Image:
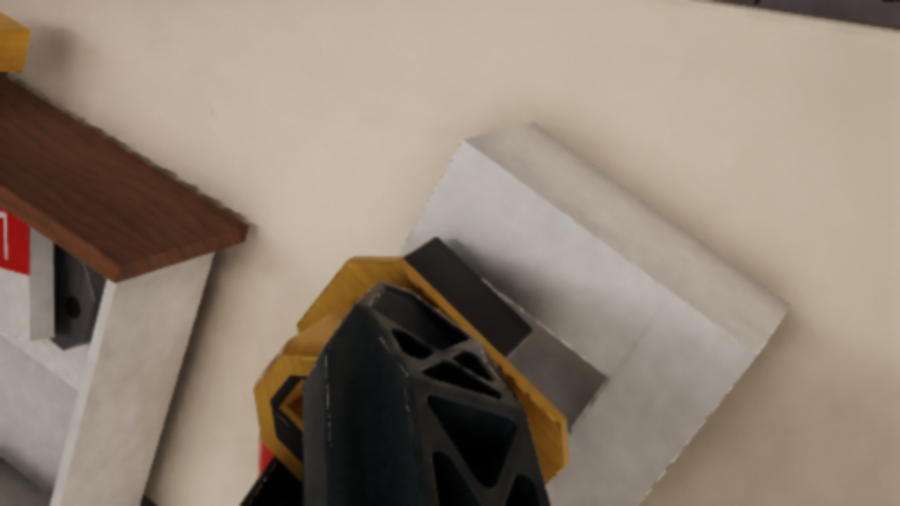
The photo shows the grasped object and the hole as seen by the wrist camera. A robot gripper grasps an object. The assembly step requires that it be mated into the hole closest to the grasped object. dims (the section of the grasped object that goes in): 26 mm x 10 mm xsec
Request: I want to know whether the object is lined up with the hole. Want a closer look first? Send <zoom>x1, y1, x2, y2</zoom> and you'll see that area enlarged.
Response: <zoom>210, 0, 700, 490</zoom>
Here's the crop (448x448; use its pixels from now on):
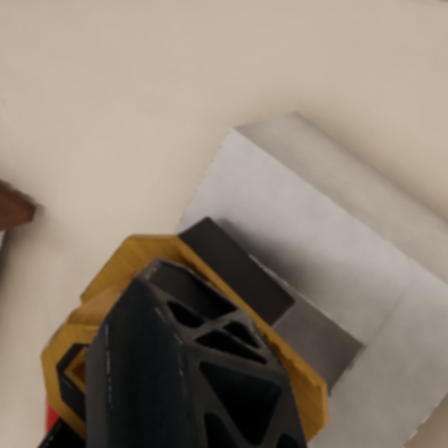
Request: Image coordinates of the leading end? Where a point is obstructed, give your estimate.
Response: (239, 272)
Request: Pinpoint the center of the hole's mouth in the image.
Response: (290, 325)
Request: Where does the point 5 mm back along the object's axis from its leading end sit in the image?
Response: (229, 279)
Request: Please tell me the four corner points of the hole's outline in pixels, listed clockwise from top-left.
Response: (250, 257), (365, 345), (330, 394), (220, 306)
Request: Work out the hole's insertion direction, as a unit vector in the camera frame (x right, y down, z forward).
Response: [0.46, -0.21, 0.86]
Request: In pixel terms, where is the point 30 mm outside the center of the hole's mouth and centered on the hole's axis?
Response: (225, 374)
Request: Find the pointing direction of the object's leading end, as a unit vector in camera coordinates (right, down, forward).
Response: [0.41, -0.27, 0.87]
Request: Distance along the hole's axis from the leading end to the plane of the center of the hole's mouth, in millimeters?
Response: 3.9 mm
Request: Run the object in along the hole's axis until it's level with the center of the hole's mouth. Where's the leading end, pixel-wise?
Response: (247, 267)
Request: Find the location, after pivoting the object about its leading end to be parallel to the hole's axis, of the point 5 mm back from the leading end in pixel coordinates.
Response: (228, 278)
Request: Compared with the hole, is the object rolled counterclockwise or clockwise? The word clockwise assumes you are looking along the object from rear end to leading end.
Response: clockwise
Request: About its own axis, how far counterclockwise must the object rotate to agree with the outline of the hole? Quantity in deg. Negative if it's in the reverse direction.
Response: 10
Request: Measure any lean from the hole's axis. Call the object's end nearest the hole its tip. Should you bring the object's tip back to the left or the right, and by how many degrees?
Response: The right, 3°
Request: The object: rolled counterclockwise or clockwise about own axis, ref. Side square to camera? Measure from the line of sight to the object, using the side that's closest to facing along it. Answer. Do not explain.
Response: counterclockwise
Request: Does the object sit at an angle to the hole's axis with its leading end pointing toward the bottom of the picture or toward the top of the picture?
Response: up
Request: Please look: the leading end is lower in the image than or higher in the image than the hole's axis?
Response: higher
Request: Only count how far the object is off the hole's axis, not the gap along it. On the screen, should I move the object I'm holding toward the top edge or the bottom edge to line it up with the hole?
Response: bottom
